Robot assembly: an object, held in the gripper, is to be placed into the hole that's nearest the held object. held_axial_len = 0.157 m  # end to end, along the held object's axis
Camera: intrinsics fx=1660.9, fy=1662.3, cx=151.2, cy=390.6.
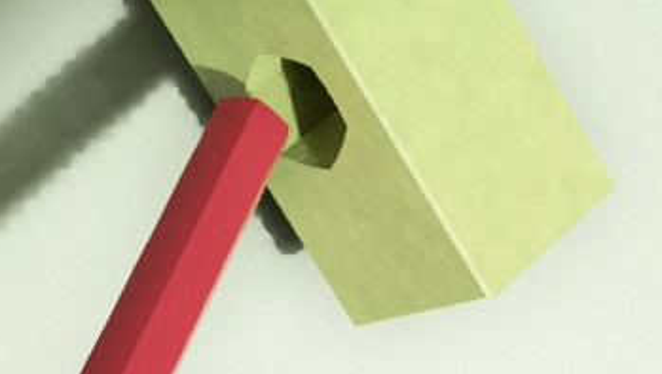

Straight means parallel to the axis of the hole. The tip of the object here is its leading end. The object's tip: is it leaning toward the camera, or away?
away

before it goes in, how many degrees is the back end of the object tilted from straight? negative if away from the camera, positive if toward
+7.9°

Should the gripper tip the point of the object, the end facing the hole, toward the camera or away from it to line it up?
Toward the camera

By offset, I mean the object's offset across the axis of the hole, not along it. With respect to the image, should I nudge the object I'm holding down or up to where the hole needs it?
down

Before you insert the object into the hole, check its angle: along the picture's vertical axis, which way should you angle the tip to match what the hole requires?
Down

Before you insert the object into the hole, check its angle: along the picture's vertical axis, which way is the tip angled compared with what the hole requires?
Up

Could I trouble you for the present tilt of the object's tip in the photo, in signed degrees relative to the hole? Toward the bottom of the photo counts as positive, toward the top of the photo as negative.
-21.0°

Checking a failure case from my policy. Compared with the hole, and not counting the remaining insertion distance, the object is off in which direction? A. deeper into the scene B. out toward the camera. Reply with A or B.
A
